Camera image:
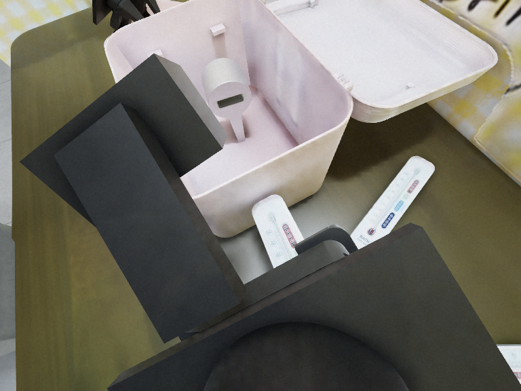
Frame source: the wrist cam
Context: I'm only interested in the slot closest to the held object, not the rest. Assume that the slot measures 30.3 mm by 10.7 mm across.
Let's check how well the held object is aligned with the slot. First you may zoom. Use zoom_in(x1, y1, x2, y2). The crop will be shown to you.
zoom_in(100, 60, 370, 330)
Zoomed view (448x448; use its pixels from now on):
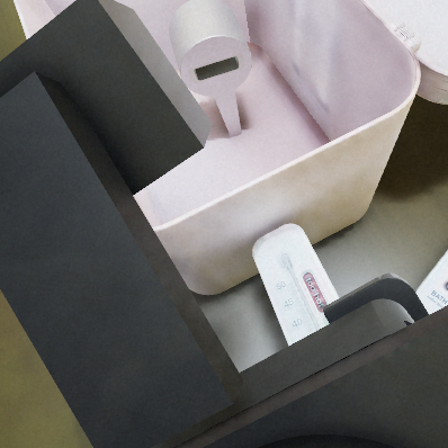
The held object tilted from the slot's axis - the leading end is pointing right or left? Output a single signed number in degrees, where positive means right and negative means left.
-5
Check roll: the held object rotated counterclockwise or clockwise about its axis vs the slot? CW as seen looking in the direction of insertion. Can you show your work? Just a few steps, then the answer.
Across its leading end, its midline runs from (256, 244) to (292, 224)
Matched to the slot, that would run from (255, 242) to (293, 227)
So it's rolled about 11° counterclockwise
=> Counterclockwise
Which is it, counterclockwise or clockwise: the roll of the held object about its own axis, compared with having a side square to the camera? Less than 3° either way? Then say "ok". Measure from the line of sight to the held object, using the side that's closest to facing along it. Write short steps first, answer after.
Across its leading end, its midline runs from (256, 244) to (292, 224)
Square to the camera, that would run from (256, 243) to (293, 226)
So it's rolled about 6° counterclockwise
=> Counterclockwise
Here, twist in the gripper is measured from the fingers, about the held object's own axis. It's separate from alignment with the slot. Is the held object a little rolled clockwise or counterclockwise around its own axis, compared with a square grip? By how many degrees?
Clockwise, 5°
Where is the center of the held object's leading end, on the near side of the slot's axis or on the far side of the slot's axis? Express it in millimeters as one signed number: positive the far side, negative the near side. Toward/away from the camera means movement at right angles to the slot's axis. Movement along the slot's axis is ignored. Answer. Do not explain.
1.6
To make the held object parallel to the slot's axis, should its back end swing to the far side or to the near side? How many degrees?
Far side, 13°
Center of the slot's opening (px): (217, 68)
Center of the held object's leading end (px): (274, 234)
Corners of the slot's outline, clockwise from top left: (193, 69), (237, 55), (239, 68), (197, 81)
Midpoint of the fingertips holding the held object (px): (330, 352)
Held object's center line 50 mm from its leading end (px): (312, 315)
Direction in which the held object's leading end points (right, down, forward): [-0.33, -0.73, 0.60]
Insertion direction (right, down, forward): [-0.30, -0.87, 0.40]
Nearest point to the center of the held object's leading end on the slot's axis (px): (274, 233)
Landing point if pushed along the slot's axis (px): (217, 70)
